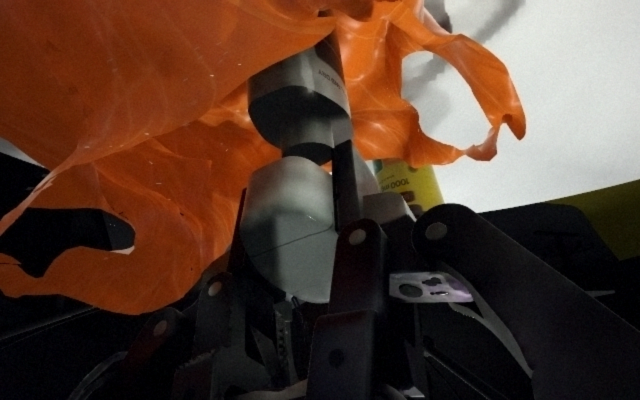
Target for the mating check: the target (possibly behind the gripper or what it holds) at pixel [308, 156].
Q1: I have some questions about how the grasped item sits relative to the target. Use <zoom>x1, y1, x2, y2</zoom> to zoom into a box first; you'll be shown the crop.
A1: <zoom>170, 100, 390, 320</zoom>
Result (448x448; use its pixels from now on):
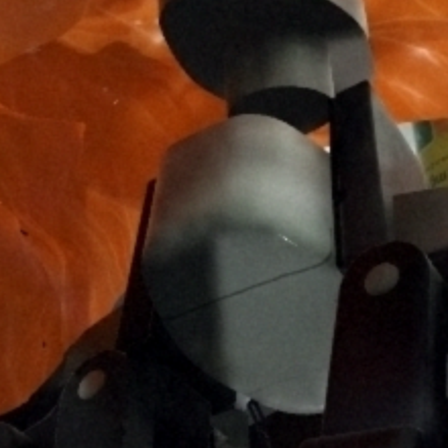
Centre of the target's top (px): [281, 115]
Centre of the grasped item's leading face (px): [280, 226]
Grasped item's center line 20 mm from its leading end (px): [278, 325]
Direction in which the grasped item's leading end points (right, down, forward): [-0.01, -0.68, 0.73]
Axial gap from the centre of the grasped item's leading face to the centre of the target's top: 18.1 mm
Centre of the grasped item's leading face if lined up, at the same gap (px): [292, 216]
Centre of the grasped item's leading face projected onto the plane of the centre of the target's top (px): [270, 127]
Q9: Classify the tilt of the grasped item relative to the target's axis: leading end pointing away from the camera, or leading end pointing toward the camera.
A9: Away
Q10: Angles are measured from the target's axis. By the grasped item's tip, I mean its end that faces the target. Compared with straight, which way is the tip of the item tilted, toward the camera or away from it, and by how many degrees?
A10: Away from the camera, 24°
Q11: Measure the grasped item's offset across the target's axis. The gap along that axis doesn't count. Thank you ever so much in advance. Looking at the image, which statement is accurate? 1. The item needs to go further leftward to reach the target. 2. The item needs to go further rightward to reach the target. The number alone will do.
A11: 2
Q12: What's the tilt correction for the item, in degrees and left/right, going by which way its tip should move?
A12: 5° left
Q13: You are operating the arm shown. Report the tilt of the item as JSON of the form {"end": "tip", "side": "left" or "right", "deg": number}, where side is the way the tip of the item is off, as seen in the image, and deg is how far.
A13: {"end": "tip", "side": "right", "deg": 5}
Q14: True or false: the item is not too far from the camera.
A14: False
